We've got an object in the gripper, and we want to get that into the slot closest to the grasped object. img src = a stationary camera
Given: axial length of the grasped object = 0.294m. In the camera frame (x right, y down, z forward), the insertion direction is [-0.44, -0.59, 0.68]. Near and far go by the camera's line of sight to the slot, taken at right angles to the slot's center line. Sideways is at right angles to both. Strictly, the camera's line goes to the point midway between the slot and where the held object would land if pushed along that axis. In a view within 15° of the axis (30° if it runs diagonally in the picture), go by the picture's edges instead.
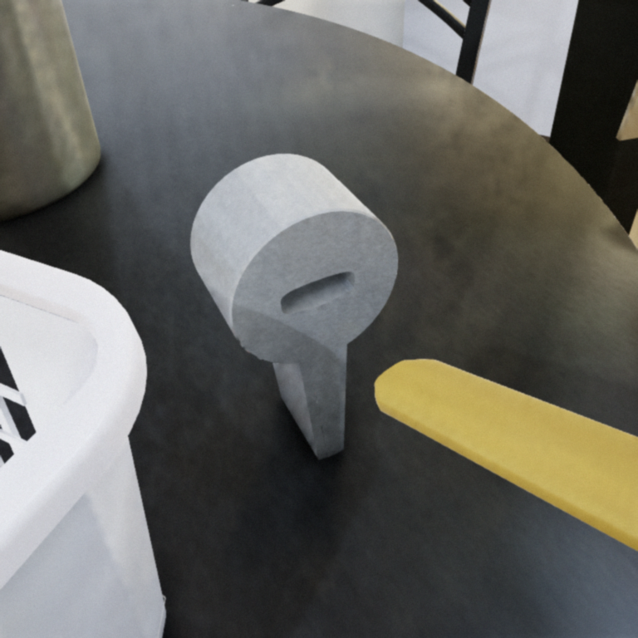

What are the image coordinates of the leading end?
(391, 377)
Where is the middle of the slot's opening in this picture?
(318, 293)
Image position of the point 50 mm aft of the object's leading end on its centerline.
(572, 467)
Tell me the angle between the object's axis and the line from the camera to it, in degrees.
49 deg
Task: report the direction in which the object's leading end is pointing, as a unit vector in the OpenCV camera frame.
[-0.60, -0.27, 0.75]
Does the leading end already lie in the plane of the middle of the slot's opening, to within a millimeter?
no
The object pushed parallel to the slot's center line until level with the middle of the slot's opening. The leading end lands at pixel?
(329, 298)
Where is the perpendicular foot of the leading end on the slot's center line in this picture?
(380, 372)
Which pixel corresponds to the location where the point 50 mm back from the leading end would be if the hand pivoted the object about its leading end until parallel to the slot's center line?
(524, 544)
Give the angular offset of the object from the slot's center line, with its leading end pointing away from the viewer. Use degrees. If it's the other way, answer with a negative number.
9
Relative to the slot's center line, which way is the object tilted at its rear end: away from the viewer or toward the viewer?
toward
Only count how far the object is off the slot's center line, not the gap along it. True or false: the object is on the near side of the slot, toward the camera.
False
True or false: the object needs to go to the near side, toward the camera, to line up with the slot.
True
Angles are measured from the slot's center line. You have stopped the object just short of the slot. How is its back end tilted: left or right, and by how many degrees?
Right, 19°
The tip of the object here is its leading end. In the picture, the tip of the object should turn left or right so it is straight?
right
